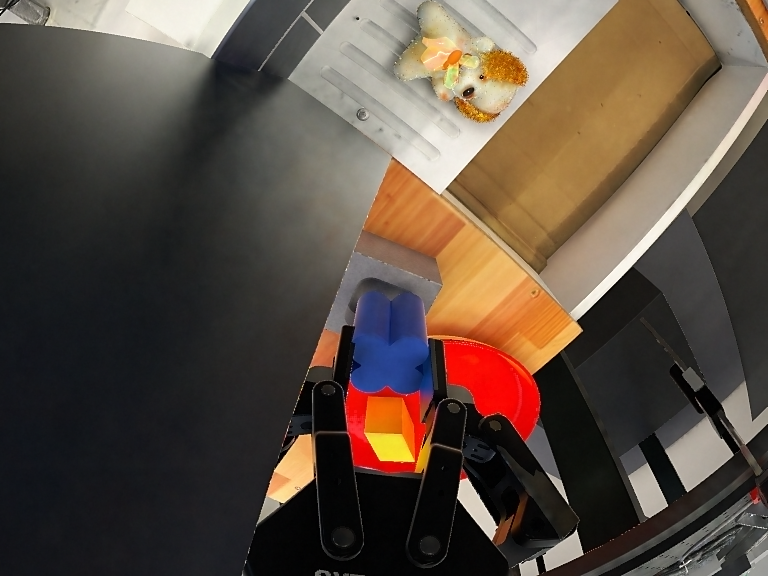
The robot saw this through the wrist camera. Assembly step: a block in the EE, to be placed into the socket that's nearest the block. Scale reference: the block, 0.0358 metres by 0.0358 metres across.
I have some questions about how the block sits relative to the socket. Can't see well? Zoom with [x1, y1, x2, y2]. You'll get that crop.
[310, 230, 460, 380]
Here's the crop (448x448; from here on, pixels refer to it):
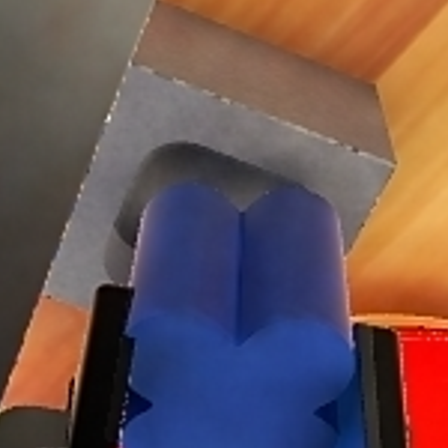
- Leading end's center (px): (239, 268)
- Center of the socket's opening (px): (209, 239)
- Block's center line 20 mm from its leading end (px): (236, 335)
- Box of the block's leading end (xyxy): [141, 179, 344, 349]
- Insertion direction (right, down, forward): [0.02, -0.47, 0.88]
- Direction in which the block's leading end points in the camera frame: [0.03, -0.48, 0.87]
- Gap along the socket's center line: 11.1 mm
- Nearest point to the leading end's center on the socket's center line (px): (207, 271)
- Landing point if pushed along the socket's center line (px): (239, 237)
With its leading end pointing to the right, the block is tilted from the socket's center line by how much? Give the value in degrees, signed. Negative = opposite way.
1
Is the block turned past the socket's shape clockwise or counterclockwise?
counterclockwise
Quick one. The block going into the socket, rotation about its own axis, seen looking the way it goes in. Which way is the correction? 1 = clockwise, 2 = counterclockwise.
1
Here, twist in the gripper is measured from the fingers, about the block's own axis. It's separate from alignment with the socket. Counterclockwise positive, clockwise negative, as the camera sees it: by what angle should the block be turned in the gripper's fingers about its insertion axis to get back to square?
-8°
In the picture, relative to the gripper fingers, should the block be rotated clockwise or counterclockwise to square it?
It should be rotated clockwise.
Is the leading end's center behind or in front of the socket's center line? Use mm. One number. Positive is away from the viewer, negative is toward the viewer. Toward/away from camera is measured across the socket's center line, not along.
-0.7
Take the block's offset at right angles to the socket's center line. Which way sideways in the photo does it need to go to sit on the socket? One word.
left
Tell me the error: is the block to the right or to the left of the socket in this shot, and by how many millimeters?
To the right, 5.7 millimeters
